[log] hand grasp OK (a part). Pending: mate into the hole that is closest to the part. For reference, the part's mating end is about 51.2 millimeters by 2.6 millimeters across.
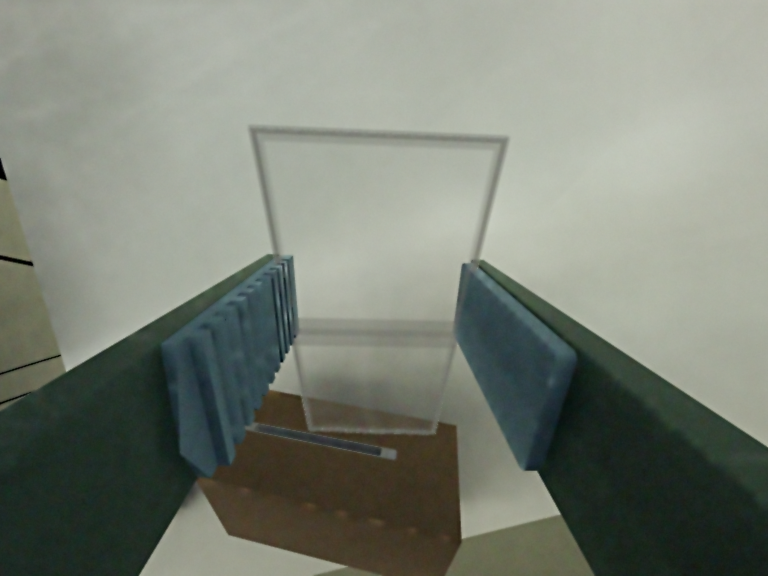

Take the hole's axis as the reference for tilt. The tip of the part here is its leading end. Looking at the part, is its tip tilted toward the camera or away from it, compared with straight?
away

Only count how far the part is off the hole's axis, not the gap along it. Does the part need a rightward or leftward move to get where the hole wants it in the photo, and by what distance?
Leftward, 22.0 mm

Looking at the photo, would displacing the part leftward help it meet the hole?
Yes

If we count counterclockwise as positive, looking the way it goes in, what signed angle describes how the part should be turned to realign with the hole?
-9.9°

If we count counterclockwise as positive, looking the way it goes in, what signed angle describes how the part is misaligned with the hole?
9.9°

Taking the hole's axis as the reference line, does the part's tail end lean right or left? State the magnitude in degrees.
Left, 1.0 degrees

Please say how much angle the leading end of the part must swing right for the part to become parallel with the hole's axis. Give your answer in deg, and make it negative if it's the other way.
-1.0

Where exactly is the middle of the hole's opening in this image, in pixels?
[316, 439]

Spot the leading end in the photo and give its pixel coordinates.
[372, 431]

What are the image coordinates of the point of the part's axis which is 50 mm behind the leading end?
[374, 342]

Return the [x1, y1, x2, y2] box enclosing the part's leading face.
[310, 427, 434, 435]

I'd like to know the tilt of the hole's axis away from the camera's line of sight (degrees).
31.5 degrees

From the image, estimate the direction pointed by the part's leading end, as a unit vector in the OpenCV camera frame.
[-0.04, 0.83, 0.56]

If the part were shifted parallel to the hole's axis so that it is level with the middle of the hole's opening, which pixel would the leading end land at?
[372, 434]

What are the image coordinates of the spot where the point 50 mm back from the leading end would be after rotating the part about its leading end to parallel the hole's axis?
[376, 337]

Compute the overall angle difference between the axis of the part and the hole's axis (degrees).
2.4 degrees
